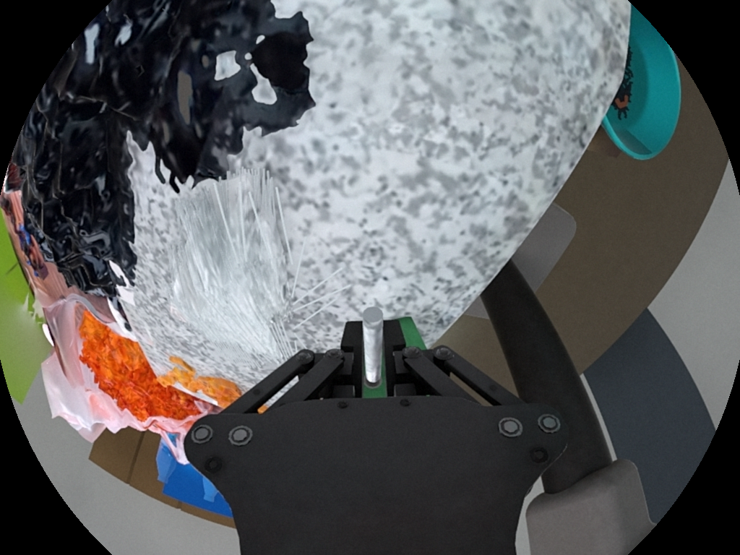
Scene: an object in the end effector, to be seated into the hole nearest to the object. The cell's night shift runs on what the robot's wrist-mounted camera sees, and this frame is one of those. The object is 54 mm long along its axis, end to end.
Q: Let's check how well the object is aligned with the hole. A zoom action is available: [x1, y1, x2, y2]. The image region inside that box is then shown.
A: [330, 310, 430, 410]
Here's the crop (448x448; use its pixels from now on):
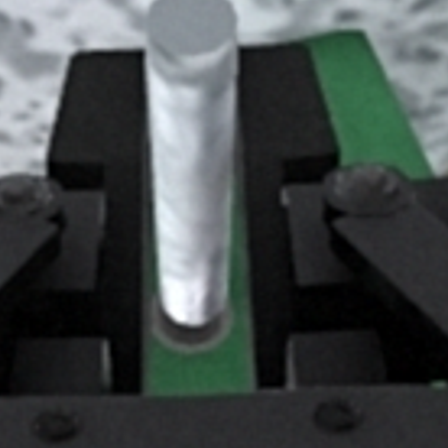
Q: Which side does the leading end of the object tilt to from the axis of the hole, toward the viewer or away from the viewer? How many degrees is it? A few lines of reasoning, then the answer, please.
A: If it were straight, the object would be seen about 30° from end-on
It's seen about 25° from end-on
Its back end leans 30 - 25 = 5° toward the viewer, so its leading end points away from the viewer
Answer: 5 degrees away
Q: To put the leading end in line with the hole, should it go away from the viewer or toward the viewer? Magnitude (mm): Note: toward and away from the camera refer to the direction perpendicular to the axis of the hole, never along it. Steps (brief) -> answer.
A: Leading end at [194, 295], hole at [191, 315]
Gap along the axis ≈ 9.0 mm
Pushed straight in, it lands at [194, 329]
Its miss has a component of 14.0 px toward the viewer
Scale that way ≈ 6.64 px/mm
Offset = 14.0 / 6.64 = 2.1 mm
Answer: 2.1 mm away
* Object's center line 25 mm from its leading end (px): [193, 194]
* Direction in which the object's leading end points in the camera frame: [0.01, 0.73, 0.68]
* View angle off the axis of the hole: 29 degrees
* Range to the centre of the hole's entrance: 15.6 cm
